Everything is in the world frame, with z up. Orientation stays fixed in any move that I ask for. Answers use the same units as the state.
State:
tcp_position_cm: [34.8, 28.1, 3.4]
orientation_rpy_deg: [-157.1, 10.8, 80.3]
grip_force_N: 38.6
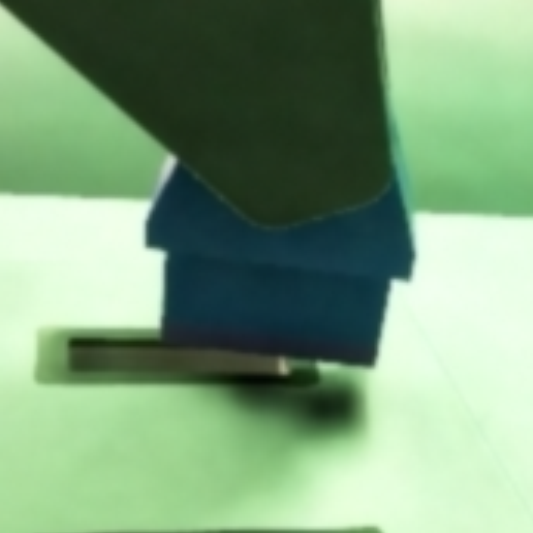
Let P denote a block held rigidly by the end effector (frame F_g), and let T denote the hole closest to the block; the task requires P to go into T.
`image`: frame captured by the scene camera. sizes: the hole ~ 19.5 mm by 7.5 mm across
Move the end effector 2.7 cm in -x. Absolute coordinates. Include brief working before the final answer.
Now at [34.8, 28.1, 3.4]
Move by [-2.7, 0.0, 0.0]
x: 34.8 - 2.7 = 32.1
y: 28.1 + 0.0 = 28.1
z: 3.4 + 0.0 = 3.4
=> [32.1, 28.1, 3.4]
